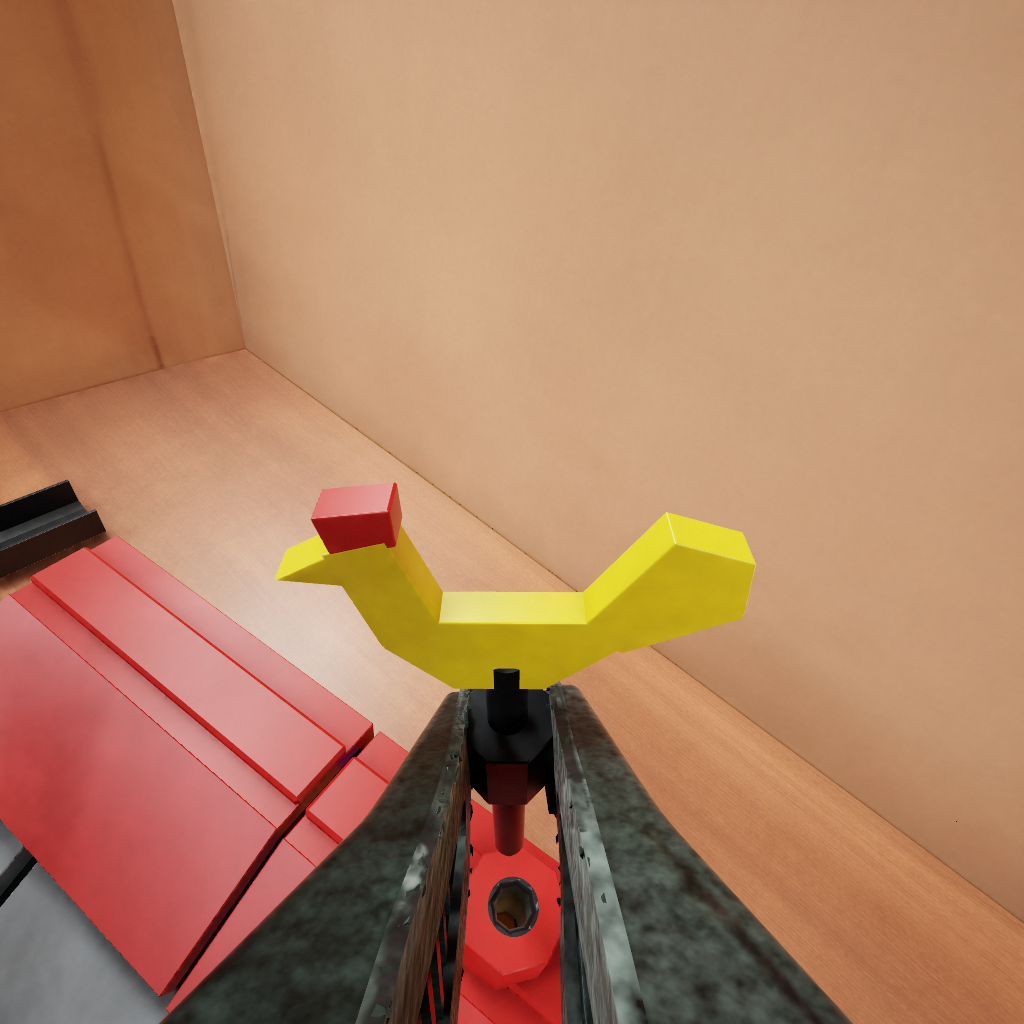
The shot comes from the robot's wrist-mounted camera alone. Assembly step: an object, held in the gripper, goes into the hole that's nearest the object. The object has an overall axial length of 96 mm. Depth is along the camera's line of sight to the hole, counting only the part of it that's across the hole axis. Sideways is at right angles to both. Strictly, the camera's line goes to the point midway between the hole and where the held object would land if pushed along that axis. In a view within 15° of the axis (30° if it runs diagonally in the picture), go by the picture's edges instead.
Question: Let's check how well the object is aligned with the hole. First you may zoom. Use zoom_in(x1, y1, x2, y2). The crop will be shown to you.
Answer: zoom_in(380, 790, 580, 990)
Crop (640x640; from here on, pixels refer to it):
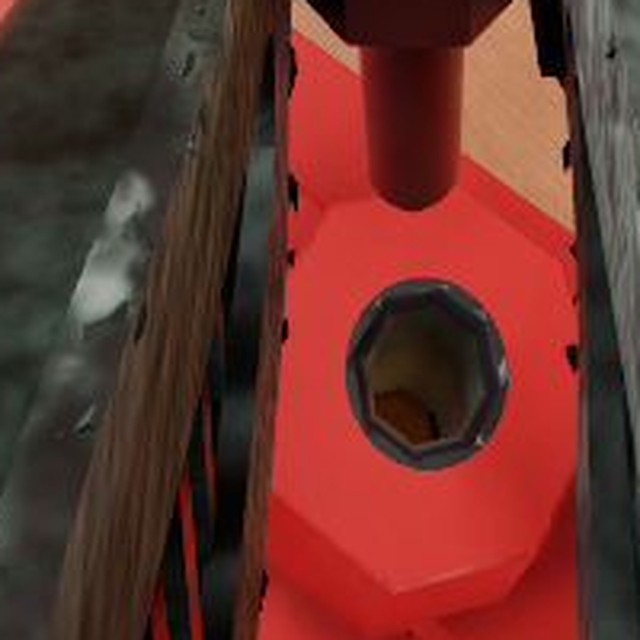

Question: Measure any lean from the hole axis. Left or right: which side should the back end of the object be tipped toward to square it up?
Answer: Right

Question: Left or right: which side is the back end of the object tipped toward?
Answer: Left

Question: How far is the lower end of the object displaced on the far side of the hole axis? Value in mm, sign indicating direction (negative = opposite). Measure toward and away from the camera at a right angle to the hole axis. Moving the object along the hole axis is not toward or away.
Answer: 5.5

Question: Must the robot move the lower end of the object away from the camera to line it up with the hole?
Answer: No

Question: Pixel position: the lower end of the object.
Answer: (413, 192)

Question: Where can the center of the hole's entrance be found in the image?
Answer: (426, 370)

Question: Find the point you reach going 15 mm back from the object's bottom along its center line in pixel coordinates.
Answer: (412, 101)

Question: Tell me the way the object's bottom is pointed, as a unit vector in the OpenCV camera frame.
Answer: [0.00, 0.75, 0.66]

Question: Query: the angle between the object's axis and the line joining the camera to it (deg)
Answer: 18

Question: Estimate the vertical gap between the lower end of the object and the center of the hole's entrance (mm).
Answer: 11.7

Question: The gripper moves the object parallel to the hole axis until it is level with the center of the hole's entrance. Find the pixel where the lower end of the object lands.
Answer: (393, 251)
